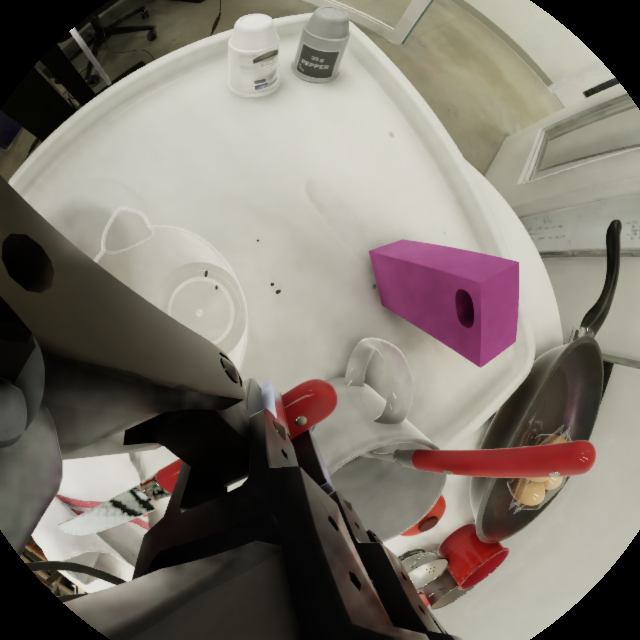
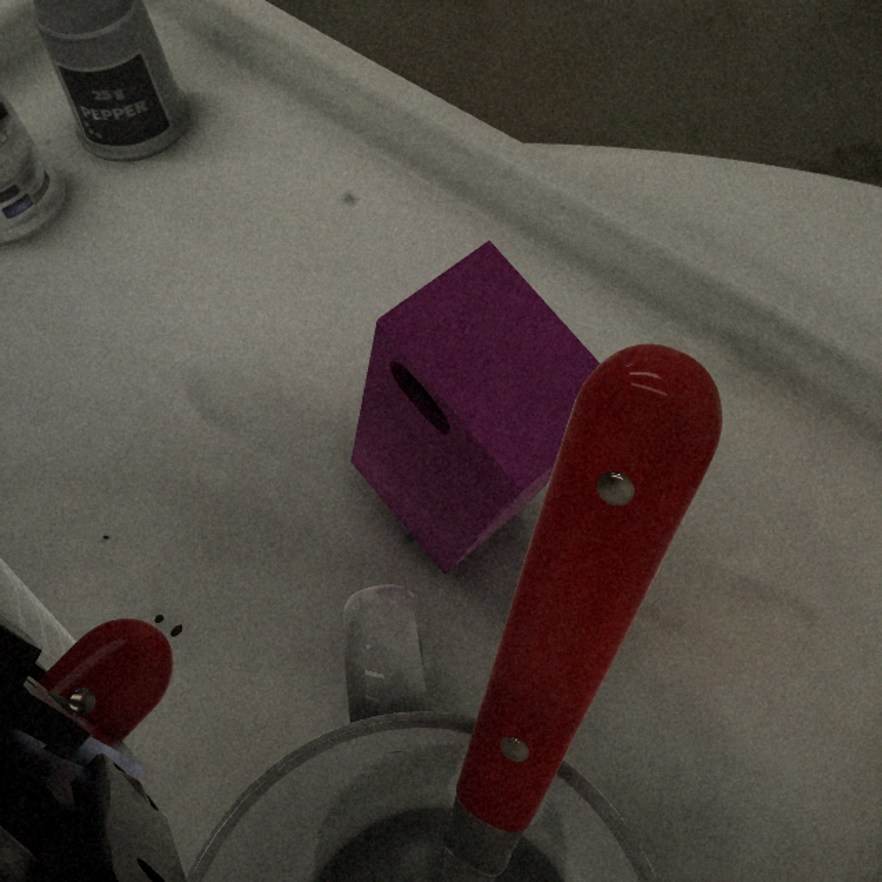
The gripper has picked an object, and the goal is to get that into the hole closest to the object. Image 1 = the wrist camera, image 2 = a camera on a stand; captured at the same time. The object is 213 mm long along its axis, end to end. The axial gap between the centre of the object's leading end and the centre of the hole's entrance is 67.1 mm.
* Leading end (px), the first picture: x=334, y=388
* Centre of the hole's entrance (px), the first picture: x=464, y=309
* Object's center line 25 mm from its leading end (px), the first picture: x=279, y=422
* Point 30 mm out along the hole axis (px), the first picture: x=413, y=336
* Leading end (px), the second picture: x=160, y=630
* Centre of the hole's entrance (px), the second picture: x=419, y=397
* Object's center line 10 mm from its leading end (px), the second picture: x=117, y=672
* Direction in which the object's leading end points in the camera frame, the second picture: [0.64, -0.68, 0.37]
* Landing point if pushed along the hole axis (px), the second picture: x=437, y=417
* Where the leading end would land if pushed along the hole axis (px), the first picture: x=465, y=320

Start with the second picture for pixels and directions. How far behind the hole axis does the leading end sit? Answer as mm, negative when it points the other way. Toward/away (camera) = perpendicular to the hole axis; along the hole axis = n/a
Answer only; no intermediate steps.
-1

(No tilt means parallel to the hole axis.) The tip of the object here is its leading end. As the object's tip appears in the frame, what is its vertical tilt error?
Tip tilted up

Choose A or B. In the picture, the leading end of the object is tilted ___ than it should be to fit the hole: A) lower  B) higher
B

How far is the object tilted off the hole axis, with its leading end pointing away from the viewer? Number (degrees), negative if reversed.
5

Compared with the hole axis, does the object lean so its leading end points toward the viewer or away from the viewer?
Away
